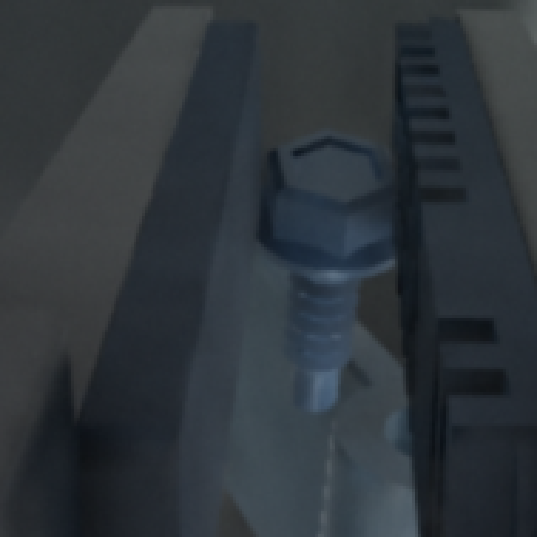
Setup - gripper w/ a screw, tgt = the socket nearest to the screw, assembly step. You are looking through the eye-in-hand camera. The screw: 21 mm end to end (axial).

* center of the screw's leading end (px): (311, 411)
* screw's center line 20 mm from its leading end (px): (335, 175)
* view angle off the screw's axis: 47°
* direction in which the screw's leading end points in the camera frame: [-0.08, 0.71, 0.70]
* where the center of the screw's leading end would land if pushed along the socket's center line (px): (308, 439)
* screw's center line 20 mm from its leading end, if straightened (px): (339, 146)
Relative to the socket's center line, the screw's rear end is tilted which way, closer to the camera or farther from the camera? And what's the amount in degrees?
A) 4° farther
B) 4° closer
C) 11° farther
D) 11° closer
D
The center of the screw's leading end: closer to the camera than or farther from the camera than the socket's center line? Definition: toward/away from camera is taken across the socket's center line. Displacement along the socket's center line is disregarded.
closer
